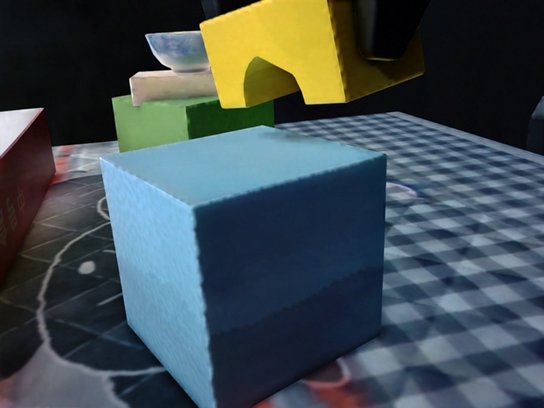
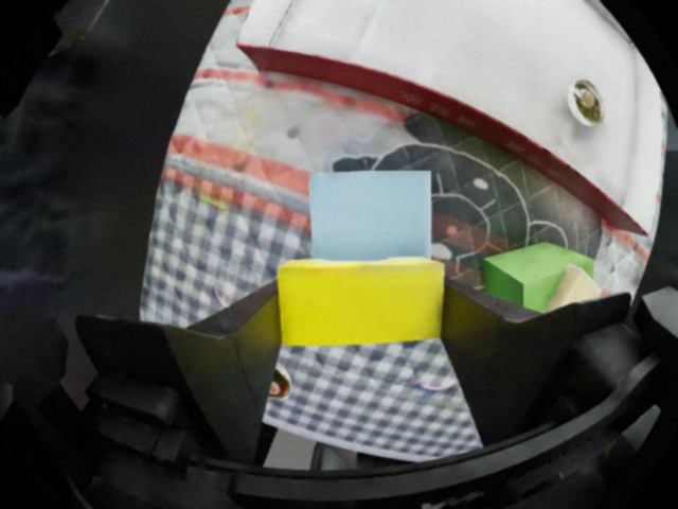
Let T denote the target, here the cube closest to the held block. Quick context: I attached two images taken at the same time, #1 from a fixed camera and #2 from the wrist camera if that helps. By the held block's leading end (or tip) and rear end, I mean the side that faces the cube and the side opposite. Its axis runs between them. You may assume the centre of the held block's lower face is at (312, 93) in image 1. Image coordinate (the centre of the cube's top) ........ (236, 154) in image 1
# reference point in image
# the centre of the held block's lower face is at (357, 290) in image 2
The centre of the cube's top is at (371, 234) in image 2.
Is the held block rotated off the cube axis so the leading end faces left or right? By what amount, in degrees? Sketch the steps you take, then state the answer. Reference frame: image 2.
Leading end at (357, 290)
20 mm back along its center line: (361, 301)
If it were straight, that would be at (354, 308)
The difference has a component of 7.0 px right
At about 2.67 px/mm, that's 7.0 / 2.67 = 2.6 mm
Its rear end leans asin(2.6 / 20) = 7° that way, so its leading end points left
So: left, 7°

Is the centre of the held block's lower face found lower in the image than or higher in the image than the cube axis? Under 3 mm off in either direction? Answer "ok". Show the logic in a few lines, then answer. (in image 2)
Leading end at (357, 290), cube at (371, 234)
Gap along the axis ≈ 15.0 mm
Pushed straight on, it lands at (358, 280)
Its miss has a component of 46.2 px toward the bottom of the picture
Scale that way ≈ 2.0 px/mm
Offset = 46.2 / 2.0 = 23.1 mm
So: lower

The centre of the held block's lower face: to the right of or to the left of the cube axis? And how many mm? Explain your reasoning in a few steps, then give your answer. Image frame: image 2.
Leading end at (357, 290), cube at (371, 234)
Gap along the axis ≈ 15.0 mm
Pushed straight on, it lands at (358, 280)
Its miss has a component of 12.1 px left
Scale that way ≈ 2.05 px/mm
Offset = 12.1 / 2.05 = 5.9 mm
So: left, 5.9 mm

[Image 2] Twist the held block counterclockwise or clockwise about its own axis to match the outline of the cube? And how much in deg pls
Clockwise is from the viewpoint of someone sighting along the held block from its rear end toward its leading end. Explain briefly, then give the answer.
Across its leading end, its midline runs from (290, 291) to (420, 287)
Matched to the cube, that would run from (290, 292) to (420, 287)
So it's rolled about 1° clockwise
So: counterclockwise, 1°

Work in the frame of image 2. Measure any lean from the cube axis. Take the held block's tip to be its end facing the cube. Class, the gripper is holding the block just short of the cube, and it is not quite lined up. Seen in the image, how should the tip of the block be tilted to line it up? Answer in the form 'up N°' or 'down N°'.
up 8°

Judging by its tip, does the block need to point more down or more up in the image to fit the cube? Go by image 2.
up
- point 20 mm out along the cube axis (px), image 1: (231, 83)
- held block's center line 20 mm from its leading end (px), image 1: (297, 22)
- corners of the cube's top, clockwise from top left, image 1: (97, 155), (262, 124), (388, 153), (190, 207)
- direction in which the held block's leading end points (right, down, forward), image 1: [0.23, 0.92, 0.31]
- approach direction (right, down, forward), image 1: [0.05, 0.94, 0.35]
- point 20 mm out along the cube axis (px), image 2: (372, 241)
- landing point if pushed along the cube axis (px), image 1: (312, 144)
